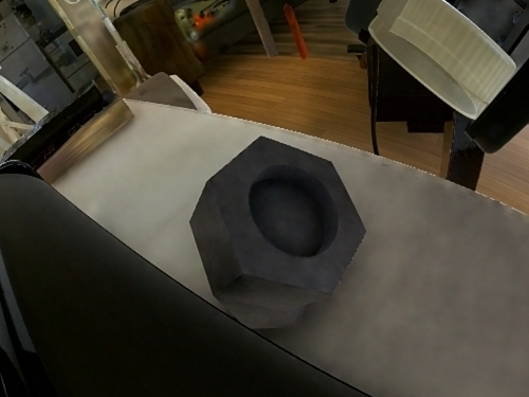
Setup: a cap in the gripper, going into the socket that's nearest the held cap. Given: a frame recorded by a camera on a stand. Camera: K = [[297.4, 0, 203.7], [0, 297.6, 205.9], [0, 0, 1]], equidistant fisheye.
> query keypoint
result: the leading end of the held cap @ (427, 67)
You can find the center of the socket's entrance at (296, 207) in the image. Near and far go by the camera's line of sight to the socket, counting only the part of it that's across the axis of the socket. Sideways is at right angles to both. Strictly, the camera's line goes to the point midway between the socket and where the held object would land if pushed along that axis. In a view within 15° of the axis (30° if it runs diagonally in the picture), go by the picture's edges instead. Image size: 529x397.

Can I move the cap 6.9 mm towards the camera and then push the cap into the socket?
Not yet. Tilt the cap's back end 5° down in the image, pivoting on its leading end. Then make that move, and push it straight in.
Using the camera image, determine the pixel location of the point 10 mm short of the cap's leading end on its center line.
(454, 27)
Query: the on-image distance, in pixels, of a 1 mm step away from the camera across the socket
2.7
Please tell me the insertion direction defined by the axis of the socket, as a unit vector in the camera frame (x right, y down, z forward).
[-0.22, 0.45, 0.87]
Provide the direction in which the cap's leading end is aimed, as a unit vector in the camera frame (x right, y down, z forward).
[-0.18, 0.52, 0.83]
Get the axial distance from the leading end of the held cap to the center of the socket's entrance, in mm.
49.6 mm
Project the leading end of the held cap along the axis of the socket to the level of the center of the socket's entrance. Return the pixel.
(308, 194)
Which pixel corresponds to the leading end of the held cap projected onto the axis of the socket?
(422, 75)
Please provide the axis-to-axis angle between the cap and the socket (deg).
5°
